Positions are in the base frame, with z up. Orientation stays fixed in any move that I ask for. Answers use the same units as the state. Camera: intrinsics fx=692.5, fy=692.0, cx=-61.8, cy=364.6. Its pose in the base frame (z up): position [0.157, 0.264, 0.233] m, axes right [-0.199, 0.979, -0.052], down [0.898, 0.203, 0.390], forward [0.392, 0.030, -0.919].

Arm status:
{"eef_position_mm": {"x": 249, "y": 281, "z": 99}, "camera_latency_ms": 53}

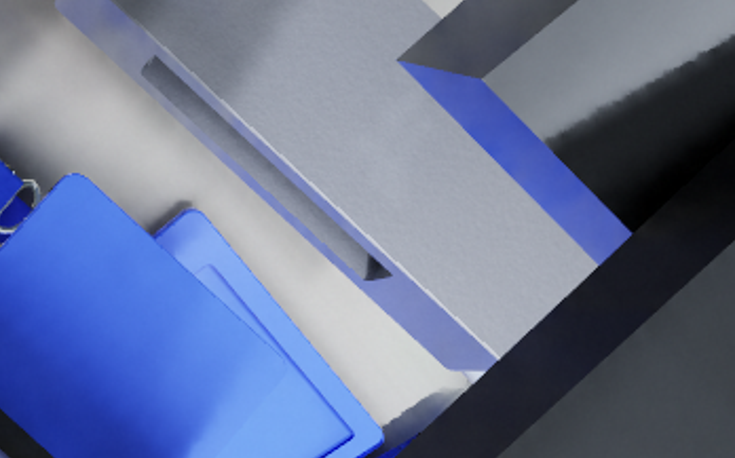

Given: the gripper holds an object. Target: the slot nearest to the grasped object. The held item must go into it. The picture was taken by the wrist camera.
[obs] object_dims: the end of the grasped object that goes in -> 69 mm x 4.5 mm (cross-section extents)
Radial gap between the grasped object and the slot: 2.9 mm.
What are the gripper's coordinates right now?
{"x": 249, "y": 281, "z": 99}
